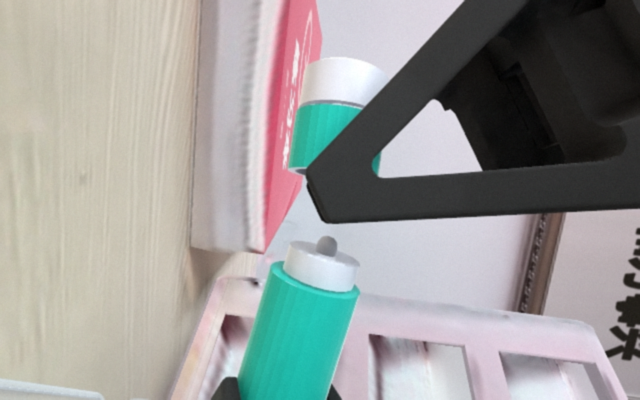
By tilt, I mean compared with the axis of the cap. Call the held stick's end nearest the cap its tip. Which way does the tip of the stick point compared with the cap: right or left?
Right
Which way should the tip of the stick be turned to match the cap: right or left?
Left
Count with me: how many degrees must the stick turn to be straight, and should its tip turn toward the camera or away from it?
7 degrees, away from the camera.
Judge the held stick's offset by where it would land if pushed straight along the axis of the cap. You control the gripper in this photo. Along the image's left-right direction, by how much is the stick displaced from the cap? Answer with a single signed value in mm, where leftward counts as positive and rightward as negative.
-1.6 mm
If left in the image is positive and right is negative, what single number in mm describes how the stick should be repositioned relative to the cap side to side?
+1.6 mm
